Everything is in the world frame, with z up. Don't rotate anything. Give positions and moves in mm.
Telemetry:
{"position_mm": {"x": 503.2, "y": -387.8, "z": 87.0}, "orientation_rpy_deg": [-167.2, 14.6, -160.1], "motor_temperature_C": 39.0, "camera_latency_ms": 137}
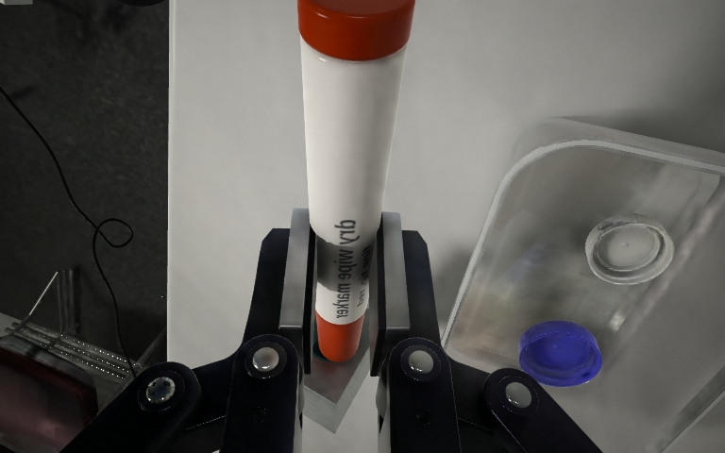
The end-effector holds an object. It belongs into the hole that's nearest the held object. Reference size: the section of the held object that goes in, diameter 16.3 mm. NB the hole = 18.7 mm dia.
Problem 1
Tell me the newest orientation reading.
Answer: [-167.2, 14.6, -160.1]

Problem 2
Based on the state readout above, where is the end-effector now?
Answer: {"x": 503.2, "y": -387.8, "z": 87.0}
